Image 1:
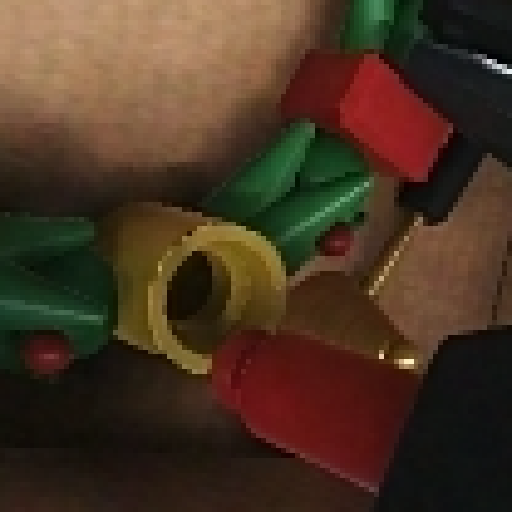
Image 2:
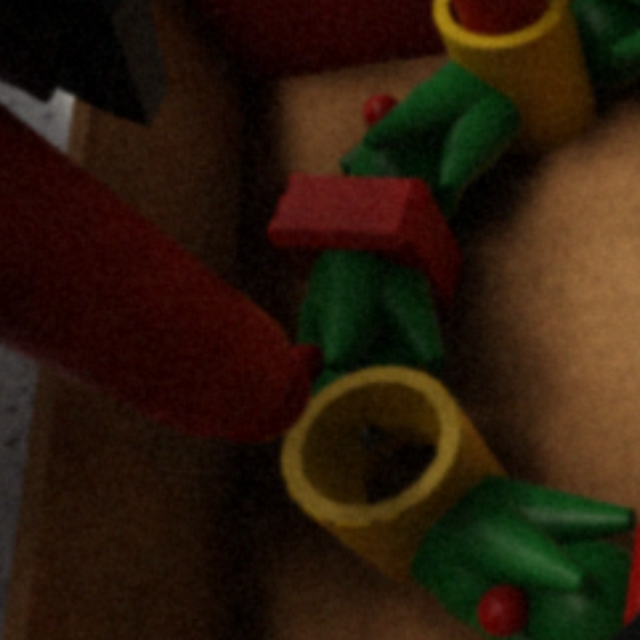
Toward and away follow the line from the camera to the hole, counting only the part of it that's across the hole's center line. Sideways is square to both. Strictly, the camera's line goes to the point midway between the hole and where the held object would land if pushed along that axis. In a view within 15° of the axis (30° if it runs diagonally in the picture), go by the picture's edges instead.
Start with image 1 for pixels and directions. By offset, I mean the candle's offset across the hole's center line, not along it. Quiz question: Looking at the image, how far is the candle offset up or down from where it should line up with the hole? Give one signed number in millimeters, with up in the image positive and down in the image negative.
-8.2 mm
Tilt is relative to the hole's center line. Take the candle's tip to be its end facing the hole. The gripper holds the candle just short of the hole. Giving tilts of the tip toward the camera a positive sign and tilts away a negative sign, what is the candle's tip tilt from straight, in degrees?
+9°
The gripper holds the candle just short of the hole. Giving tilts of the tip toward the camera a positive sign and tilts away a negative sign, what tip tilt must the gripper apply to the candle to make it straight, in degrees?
-9°
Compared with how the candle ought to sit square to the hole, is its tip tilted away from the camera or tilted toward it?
Toward it
